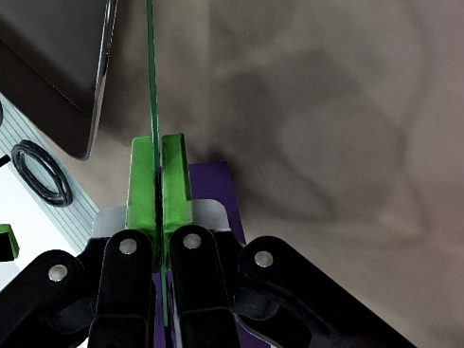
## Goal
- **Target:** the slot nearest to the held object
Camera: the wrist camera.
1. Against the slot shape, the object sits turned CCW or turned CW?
CW
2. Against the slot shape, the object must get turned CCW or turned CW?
CCW
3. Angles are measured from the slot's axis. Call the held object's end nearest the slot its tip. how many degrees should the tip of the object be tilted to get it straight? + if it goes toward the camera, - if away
-2°
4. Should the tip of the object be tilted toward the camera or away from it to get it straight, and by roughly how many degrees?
Away from the camera, 2°
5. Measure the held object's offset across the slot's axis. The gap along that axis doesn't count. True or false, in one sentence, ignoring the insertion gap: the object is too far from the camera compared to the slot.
True, it is too far from the camera.
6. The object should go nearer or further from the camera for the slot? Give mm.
Nearer, 3.6 mm.
